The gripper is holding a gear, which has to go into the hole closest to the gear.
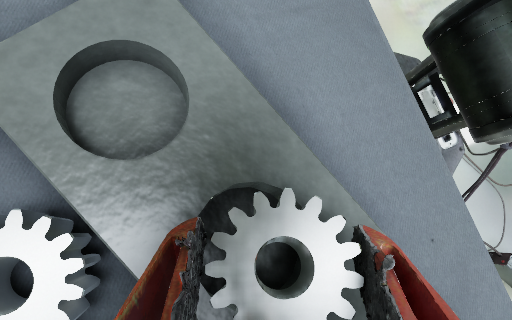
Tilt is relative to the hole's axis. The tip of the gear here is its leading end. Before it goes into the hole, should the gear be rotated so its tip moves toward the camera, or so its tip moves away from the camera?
It should be rotated so its tip moves toward the camera.

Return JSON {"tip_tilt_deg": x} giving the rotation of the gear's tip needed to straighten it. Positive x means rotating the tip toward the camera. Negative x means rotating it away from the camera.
{"tip_tilt_deg": 15}

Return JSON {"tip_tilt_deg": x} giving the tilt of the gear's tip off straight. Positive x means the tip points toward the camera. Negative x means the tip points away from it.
{"tip_tilt_deg": -15}

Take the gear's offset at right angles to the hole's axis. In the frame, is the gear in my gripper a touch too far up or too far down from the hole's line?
down

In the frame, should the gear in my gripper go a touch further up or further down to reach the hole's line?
up

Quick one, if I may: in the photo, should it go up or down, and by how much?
Up, 5.4 mm

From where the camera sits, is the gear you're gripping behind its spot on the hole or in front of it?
Behind
